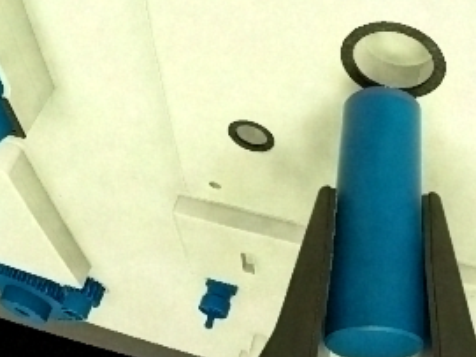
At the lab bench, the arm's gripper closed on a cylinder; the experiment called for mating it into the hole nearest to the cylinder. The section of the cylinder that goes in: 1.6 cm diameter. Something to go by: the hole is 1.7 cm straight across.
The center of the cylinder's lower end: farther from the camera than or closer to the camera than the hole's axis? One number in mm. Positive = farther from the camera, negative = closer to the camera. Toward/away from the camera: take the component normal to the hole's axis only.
3.5
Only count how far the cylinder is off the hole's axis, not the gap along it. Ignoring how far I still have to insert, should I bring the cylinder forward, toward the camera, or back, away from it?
I should bring it forward.
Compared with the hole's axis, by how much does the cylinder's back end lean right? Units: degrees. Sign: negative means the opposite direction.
9.7
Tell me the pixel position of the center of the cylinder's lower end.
(381,111)
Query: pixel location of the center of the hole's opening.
(392,62)
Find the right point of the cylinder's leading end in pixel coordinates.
(420,116)
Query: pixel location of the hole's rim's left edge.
(352,52)
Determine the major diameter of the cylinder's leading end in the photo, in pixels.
80 px
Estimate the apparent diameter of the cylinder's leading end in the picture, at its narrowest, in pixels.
52 px
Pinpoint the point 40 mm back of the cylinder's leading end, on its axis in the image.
(376,295)
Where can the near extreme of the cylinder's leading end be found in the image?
(388,84)
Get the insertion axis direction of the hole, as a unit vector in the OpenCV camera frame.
[0.19, -0.84, 0.51]
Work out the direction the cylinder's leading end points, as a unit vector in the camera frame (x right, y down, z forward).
[0.02, -0.85, 0.52]
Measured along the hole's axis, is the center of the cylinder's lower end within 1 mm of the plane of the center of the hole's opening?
No
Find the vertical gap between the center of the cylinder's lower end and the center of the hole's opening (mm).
10.7 mm
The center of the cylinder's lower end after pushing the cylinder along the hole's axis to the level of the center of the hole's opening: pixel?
(391,74)
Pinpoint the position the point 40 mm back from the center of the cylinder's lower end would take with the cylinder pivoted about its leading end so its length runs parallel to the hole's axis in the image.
(335,291)
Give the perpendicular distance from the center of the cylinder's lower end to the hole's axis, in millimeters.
3.5 mm
